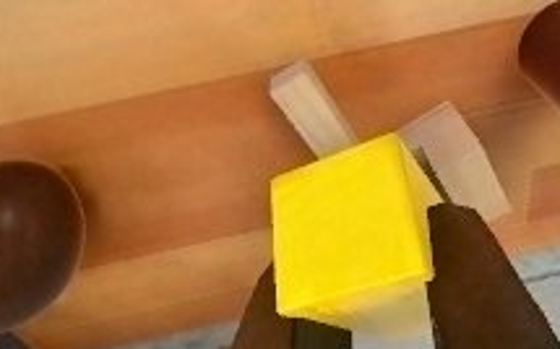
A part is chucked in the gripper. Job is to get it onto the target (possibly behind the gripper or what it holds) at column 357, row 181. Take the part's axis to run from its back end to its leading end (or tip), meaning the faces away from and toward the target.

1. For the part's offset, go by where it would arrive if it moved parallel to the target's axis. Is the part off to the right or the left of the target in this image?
The right
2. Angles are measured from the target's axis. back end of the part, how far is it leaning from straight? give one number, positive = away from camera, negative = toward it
+23°
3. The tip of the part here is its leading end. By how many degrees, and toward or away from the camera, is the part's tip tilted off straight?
23 degrees, toward the camera.
